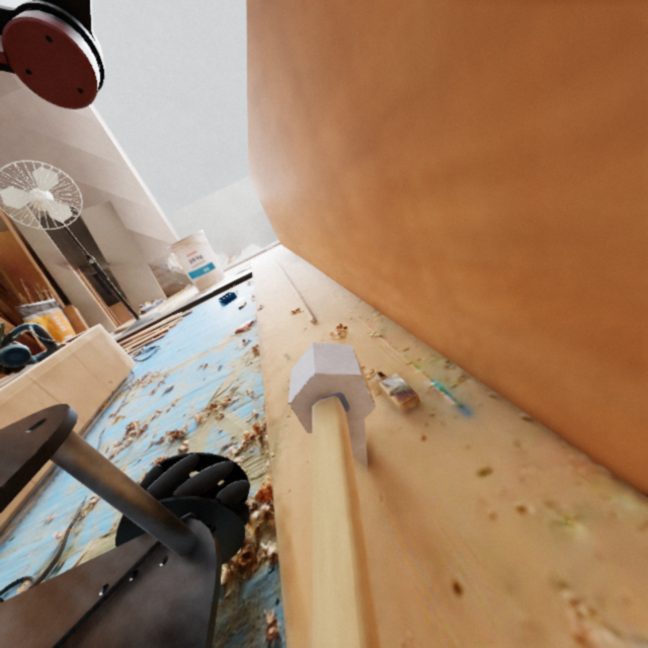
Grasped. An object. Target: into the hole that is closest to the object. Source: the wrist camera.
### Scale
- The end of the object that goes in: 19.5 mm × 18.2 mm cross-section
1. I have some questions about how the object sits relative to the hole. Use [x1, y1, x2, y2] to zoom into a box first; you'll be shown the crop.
[260, 360, 390, 490]
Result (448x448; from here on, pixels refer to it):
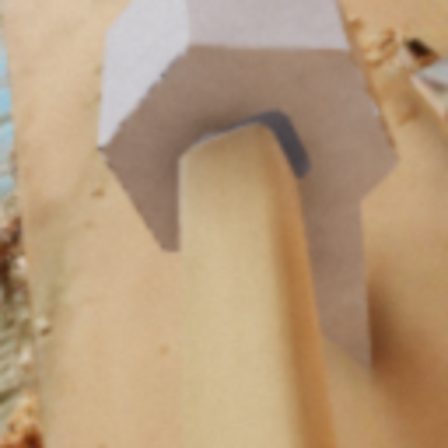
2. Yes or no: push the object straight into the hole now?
No. Swing the object's tail end 5 deg away from the camera, pivoting on its leading end. Shift the object 3.0 mm right and 2.6 mm away from the camera. Then slide it straight in.
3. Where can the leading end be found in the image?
[237, 162]
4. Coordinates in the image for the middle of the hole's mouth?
[252, 157]
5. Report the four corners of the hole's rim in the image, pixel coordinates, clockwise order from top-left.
[186, 142], [281, 104], [316, 172], [224, 207]
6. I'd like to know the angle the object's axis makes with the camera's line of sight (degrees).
38
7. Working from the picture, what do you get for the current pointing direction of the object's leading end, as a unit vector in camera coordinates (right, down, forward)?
[-0.03, -0.36, 0.93]
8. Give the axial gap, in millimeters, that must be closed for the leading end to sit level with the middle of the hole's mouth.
3.8 mm
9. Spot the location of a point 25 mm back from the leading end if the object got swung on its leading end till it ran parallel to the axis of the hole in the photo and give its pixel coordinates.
[250, 263]
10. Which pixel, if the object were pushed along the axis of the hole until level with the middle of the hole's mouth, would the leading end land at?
[236, 149]
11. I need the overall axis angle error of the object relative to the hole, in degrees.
5
